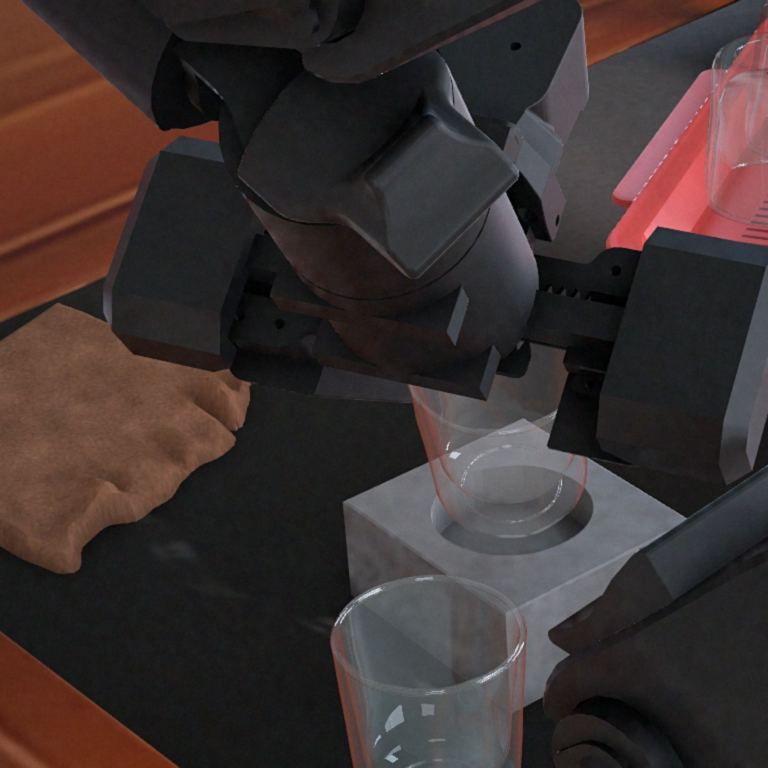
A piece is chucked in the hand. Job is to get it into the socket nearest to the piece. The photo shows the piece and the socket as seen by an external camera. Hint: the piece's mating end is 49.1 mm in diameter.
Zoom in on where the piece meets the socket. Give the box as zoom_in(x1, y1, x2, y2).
zoom_in(270, 180, 670, 580)
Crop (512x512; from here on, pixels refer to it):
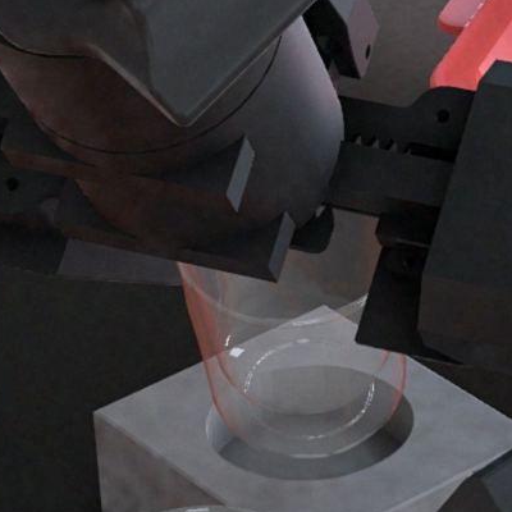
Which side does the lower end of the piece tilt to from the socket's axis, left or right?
right
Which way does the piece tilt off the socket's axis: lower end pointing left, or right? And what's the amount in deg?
2° right
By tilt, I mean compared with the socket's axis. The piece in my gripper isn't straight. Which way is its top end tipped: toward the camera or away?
Toward the camera.
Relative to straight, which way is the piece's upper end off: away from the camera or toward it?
Its upper end is off toward the camera.
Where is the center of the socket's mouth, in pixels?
[309, 421]
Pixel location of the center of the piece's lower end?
[309, 390]
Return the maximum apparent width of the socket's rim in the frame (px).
208
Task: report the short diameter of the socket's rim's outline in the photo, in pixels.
114
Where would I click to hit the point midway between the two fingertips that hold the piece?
[293, 291]
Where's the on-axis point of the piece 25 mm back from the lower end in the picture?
[302, 324]
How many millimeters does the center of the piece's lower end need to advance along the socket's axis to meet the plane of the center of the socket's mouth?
8.4 mm
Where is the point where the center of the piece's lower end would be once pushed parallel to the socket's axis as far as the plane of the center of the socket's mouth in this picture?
[310, 418]
